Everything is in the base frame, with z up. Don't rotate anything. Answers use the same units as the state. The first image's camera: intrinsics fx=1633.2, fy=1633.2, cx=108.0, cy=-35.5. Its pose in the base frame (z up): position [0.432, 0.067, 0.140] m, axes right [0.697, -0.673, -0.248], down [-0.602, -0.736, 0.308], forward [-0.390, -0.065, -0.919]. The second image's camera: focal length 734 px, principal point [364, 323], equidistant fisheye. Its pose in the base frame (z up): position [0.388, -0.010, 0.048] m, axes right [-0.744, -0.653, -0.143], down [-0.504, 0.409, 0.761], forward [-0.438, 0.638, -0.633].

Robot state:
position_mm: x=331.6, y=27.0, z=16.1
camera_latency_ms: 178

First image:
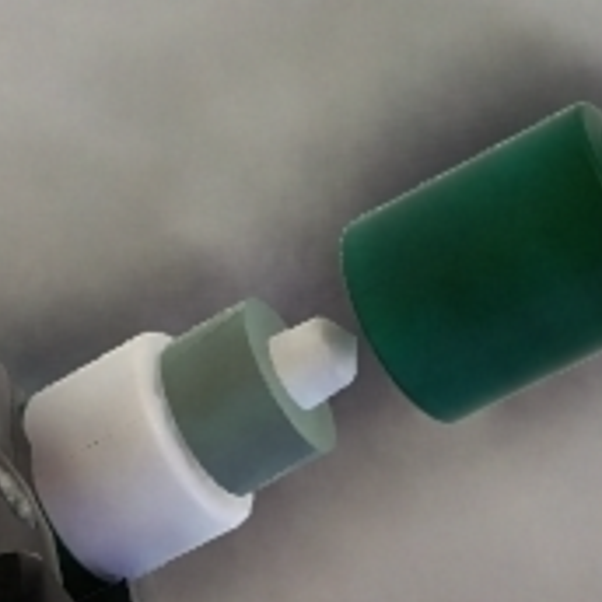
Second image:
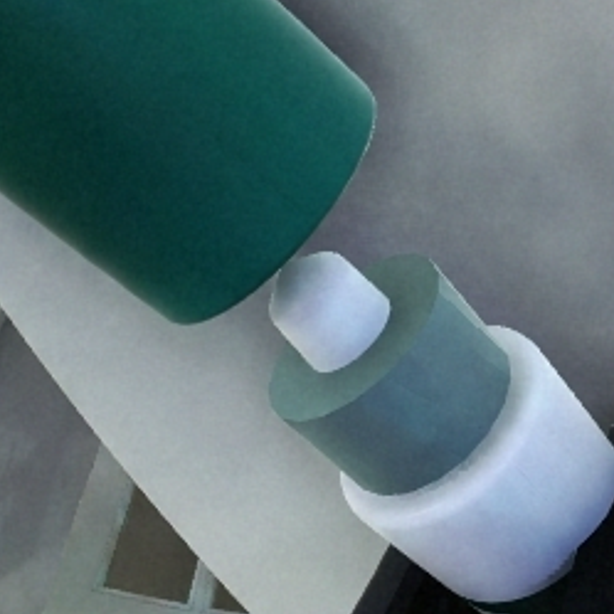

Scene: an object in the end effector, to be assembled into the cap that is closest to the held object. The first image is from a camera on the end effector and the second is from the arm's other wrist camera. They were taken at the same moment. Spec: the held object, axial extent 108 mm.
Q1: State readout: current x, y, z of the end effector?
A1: x=331.6, y=27.0, z=16.1
